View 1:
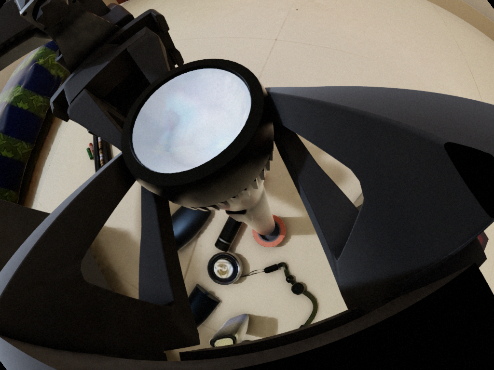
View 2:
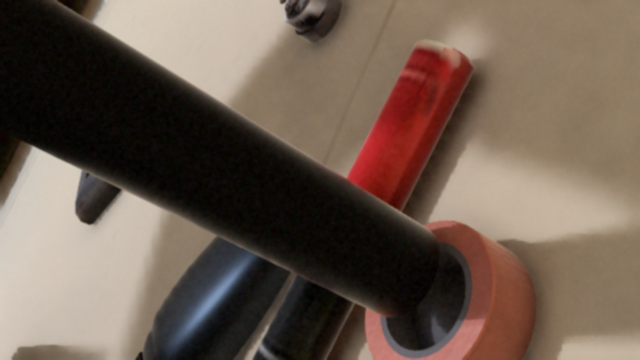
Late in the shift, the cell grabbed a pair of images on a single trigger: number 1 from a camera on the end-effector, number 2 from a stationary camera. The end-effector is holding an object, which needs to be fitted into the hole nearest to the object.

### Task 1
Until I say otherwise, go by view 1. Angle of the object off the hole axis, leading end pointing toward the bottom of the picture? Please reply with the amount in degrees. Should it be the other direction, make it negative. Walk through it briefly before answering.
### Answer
Leading end at (265, 225)
50 mm back along its center line: (261, 220)
If it were straight, that would be at (261, 221)
The difference has a component of 1.5 px toward the top of the picture
At about 0.86 px/mm, that's 1.5 / 0.86 = 1.7 mm
Its rear end leans asin(1.7 / 50) = 2° that way, so its leading end points toward the bottom of the picture
So: +2
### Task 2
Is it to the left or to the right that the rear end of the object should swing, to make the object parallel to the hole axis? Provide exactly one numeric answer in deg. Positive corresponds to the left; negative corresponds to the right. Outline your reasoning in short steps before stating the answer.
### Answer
Leading end at (265, 225)
50 mm back along its center line: (261, 220)
If it were straight, that would be at (261, 221)
The difference has a component of 0.3 px to the right
At about 0.87 px/mm, that's 0.3 / 0.87 = 0.3 mm
Its rear end leans asin(0.3 / 50) = 0° that way
So: 0
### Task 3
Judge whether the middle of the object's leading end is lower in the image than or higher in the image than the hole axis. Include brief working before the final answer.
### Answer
Leading end at (265, 225), hole at (268, 230)
Gap along the axis ≈ 4.7 mm
Pushed straight in, it lands at (265, 225)
Its miss has a component of 4.9 px toward the top of the picture
Scale that way ≈ 0.71 px/mm
Offset = 4.9 / 0.71 = 6.9 mm
So: higher
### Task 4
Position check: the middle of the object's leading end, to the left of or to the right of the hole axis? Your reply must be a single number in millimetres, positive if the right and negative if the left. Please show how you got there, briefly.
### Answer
Leading end at (265, 225), hole at (268, 230)
Gap along the axis ≈ 4.7 mm
Pushed straight in, it lands at (265, 225)
Its miss has a component of 3.4 px to the left
Scale that way ≈ 0.71 px/mm
Offset = 3.4 / 0.71 = 4.8 mm
So: -4.8
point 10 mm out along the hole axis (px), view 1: (268, 230)
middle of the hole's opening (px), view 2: (423, 298)
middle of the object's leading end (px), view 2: (402, 270)
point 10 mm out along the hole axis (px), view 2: (398, 286)
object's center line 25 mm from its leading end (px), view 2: (338, 235)
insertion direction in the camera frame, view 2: [0.75, 0.41, 0.52]
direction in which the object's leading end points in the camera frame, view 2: [0.74, 0.44, 0.51]
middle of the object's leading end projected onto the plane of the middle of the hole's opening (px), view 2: (414, 276)
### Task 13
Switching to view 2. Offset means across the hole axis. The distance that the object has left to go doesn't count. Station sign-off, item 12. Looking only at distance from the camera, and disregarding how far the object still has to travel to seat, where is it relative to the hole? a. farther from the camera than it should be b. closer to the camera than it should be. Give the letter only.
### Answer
a
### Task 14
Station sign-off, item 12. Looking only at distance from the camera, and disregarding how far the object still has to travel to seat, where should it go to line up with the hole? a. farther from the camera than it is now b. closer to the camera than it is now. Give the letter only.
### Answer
b
